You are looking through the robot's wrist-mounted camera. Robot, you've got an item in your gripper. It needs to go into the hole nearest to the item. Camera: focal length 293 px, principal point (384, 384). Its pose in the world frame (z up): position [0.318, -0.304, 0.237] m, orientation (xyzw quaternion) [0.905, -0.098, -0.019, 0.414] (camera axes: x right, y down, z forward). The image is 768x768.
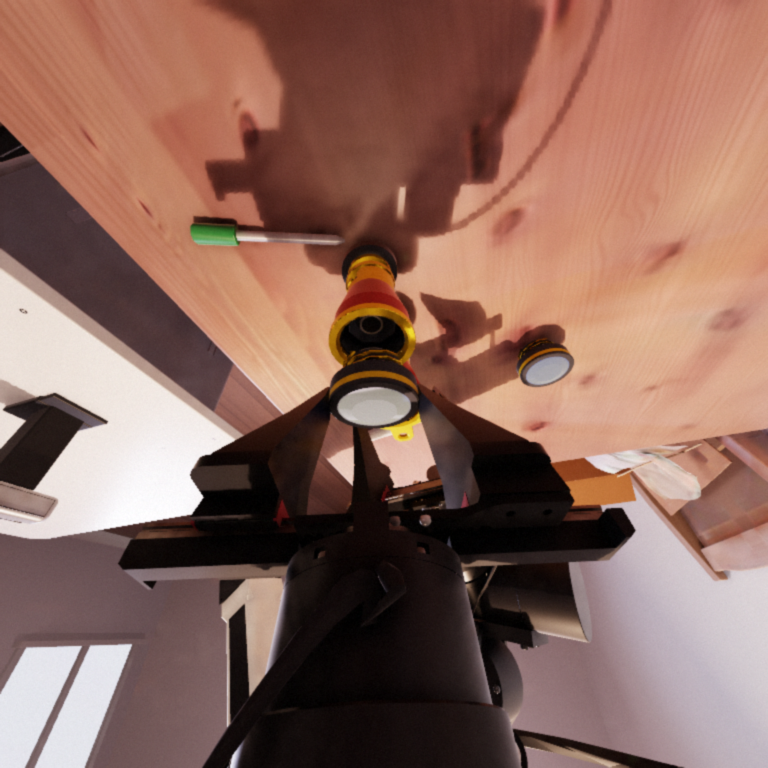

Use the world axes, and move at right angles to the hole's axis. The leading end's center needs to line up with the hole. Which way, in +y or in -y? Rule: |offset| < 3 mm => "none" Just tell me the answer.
+y
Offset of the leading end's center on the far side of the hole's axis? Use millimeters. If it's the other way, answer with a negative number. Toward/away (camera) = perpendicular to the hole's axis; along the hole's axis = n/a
11.5
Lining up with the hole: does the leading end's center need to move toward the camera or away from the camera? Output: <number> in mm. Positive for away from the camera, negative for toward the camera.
-11.5
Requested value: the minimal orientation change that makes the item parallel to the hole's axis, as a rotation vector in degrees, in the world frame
[-5, 1, 0]
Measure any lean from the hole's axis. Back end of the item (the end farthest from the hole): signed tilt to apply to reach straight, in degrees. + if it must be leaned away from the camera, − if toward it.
-5°
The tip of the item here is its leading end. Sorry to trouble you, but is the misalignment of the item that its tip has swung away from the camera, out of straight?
No
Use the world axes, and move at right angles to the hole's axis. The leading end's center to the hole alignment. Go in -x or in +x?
+x
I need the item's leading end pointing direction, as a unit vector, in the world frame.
[0.02, 0.09, -1.00]
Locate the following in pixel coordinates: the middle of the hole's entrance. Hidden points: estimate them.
(372, 344)
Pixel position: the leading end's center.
(373, 361)
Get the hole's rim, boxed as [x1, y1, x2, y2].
[336, 315, 407, 369]
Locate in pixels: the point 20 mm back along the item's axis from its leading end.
(373, 387)
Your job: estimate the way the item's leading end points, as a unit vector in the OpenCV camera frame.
[-0.04, -0.81, 0.58]
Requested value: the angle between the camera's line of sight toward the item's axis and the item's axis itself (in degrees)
50
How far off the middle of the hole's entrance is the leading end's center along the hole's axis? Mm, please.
3.2 mm
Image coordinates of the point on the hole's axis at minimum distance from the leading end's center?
(372, 348)
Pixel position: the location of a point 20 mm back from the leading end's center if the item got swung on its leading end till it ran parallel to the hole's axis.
(373, 385)
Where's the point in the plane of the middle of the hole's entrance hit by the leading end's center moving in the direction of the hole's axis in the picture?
(373, 358)
